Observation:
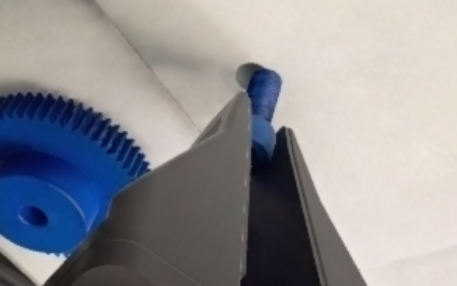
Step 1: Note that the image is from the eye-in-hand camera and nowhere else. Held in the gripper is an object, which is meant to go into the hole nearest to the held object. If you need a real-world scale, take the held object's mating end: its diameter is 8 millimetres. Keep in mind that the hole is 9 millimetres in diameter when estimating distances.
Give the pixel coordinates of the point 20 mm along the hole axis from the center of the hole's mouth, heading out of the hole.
(235, 128)

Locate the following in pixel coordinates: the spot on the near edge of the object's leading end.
(270, 69)

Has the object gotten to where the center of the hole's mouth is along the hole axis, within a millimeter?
Yes

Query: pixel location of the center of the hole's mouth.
(252, 77)

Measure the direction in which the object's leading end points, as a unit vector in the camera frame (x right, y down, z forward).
[0.16, -0.59, 0.79]

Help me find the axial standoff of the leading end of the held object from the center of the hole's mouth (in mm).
0.2

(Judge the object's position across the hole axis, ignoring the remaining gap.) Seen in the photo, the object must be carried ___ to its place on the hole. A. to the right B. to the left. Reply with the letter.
B

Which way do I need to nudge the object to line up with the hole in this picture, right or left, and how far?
Left, 3.6 mm

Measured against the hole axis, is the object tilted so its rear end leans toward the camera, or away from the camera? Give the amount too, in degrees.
1 degree away

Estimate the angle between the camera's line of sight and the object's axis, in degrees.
39

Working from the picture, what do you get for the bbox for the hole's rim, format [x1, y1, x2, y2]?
[235, 63, 270, 92]

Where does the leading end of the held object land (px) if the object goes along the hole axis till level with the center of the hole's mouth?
(266, 80)

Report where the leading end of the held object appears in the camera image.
(266, 81)

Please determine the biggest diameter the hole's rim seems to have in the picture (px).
36

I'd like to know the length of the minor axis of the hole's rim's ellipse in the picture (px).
28

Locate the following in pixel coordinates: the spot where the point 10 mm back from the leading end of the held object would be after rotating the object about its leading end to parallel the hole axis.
(259, 105)
